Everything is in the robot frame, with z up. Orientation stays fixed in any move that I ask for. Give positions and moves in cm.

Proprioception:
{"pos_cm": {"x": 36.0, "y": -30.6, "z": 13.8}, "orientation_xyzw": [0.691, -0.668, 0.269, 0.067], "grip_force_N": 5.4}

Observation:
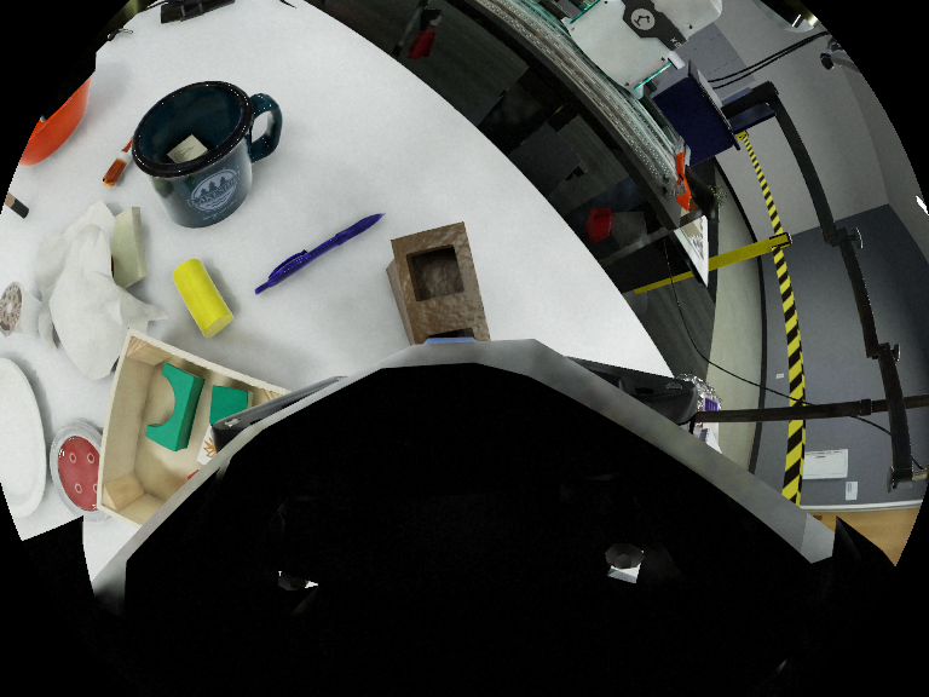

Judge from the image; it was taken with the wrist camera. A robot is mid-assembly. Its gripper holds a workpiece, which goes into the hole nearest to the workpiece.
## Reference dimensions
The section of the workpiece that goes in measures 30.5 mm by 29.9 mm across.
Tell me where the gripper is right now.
{"x": 36.0, "y": -30.6, "z": 13.8}
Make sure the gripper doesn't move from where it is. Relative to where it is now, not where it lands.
{"x": 0.0, "y": 0.0, "z": 0.0}
